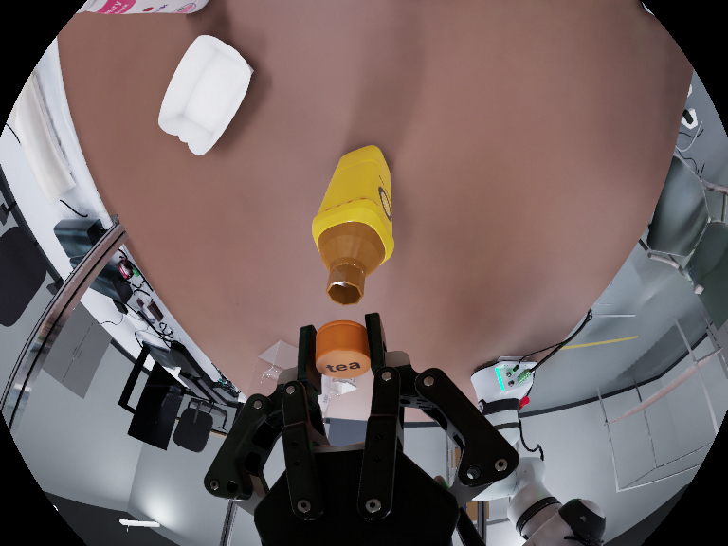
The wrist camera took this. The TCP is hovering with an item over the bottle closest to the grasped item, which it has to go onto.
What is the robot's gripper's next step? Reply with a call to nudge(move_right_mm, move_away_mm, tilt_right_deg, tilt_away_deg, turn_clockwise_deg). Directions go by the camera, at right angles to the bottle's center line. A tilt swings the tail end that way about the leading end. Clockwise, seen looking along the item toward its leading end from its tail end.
nudge(-2.7, 3.9, -7, 7, 0)

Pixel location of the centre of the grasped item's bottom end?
(342, 336)

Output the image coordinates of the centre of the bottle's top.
(344, 294)

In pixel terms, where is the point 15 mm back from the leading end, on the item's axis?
(343, 357)

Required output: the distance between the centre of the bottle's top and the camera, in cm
18.3 cm

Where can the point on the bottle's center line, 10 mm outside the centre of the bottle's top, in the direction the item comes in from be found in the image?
(342, 305)

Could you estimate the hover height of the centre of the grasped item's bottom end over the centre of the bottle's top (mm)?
35.7

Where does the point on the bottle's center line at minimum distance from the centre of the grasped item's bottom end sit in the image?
(337, 338)

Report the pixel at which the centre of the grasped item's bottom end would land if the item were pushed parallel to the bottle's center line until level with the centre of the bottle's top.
(348, 291)

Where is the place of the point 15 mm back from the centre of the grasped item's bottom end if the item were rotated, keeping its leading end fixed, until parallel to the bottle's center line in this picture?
(339, 358)

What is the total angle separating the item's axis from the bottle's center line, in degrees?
9.9
